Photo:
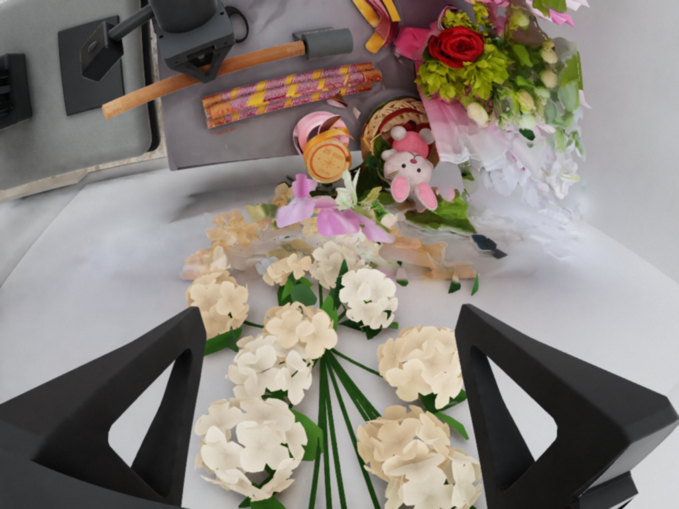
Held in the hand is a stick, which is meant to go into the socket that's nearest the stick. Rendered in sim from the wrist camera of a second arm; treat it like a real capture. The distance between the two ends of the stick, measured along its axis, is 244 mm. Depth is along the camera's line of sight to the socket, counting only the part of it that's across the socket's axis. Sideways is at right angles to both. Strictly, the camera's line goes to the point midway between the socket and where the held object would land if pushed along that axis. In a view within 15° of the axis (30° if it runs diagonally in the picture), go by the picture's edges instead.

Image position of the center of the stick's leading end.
(302, 47)

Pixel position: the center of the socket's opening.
(305, 47)

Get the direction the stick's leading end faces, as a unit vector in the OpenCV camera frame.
[0.88, -0.39, 0.27]

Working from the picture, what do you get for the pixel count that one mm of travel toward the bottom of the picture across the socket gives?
0.8

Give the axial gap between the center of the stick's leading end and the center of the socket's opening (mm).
4.2

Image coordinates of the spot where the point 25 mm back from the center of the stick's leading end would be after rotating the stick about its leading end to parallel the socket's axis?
(282, 51)

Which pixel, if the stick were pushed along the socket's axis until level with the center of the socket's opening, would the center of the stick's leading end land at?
(306, 46)

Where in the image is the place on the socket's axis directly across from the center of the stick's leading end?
(301, 47)

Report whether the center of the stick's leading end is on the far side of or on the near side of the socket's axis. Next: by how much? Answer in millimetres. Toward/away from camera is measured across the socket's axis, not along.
Can't tell exactly from this view: somewhere between 12.0 mm to the near side and 10.0 mm to the far side. A closer look or another angle would help.

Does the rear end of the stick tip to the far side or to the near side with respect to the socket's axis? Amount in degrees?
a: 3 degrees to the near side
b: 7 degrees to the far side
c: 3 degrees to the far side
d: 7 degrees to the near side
d
